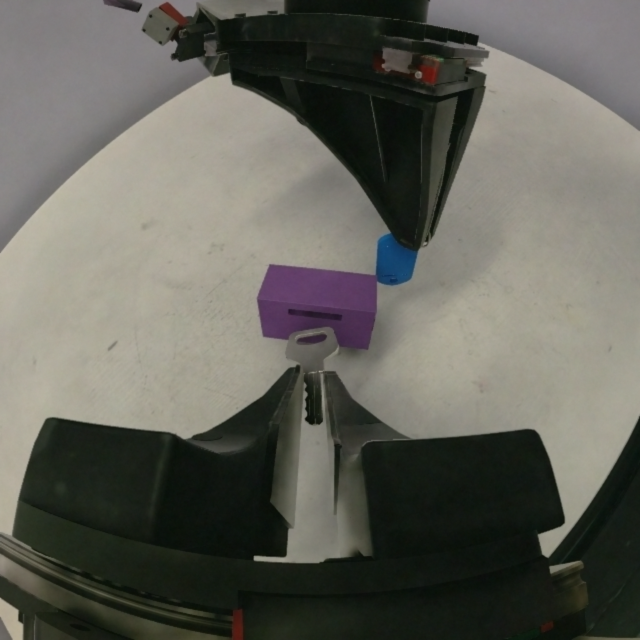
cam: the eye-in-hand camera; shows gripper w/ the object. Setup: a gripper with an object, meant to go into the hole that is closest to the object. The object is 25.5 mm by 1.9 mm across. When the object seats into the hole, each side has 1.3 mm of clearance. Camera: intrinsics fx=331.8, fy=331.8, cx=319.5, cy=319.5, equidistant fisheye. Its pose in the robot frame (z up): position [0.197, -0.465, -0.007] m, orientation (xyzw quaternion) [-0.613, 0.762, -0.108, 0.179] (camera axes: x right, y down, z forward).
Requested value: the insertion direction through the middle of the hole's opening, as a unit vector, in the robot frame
[0.91, -0.26, -0.34]
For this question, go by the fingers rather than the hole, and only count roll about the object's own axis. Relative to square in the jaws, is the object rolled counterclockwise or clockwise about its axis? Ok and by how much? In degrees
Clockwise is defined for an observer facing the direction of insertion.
Counterclockwise, 10°
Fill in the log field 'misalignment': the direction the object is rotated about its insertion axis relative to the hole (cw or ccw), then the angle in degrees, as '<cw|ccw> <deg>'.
ccw 13
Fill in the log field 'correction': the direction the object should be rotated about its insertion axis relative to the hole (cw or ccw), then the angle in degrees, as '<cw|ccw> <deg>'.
cw 13
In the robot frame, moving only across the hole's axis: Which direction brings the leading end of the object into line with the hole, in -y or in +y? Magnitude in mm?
+y, 0.4 mm
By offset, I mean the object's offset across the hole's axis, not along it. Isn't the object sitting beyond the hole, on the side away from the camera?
No
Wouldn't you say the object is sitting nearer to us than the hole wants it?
Yes
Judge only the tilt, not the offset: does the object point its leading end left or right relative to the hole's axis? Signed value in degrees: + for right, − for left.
-9
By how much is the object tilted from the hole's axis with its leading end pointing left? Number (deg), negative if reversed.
9
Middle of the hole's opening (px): (314, 314)
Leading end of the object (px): (311, 330)
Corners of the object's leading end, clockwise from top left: (290, 332), (331, 325), (332, 328), (291, 334)
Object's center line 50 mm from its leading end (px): (313, 424)
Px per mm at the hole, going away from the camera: 1.3
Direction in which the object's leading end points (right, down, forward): [-0.03, -0.74, 0.68]
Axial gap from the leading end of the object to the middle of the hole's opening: 12.4 mm
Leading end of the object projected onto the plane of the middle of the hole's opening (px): (314, 312)
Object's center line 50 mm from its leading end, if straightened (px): (293, 424)
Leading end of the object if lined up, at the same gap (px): (311, 333)
